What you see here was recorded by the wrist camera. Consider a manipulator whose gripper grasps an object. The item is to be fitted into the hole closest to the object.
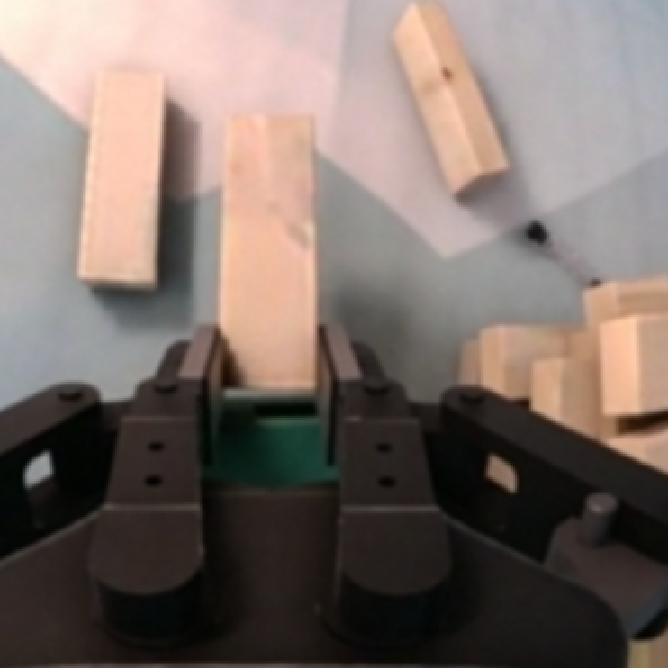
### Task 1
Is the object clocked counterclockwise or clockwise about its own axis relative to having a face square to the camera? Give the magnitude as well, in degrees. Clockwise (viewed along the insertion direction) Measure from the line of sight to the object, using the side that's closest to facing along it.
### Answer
Clockwise, 5°
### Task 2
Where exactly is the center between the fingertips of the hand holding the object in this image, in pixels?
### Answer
(270, 368)
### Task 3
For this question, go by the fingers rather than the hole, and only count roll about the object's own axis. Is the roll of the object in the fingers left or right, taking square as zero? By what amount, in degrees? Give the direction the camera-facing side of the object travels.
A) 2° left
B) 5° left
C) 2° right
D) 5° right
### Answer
B
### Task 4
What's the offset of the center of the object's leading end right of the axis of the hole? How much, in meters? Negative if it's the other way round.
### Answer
-0.0090
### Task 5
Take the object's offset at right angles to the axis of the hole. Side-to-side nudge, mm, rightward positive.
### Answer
9.0 mm
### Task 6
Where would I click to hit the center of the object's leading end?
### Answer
(269, 389)
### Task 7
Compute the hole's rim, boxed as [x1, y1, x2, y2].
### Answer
[251, 401, 357, 418]
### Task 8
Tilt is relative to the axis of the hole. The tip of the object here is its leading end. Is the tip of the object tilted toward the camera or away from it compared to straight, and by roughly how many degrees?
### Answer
Toward the camera, 11°
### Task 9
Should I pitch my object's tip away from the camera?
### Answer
Yes.
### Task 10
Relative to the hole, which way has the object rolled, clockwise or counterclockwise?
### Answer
Clockwise
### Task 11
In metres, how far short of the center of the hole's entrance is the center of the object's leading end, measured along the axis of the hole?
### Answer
0.0064 m
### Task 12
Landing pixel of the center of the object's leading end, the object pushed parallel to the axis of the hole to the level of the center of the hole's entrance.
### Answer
(268, 412)
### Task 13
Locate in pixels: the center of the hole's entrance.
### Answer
(303, 409)
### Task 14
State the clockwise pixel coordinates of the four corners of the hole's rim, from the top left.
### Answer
(251, 404), (341, 401), (357, 414), (259, 418)
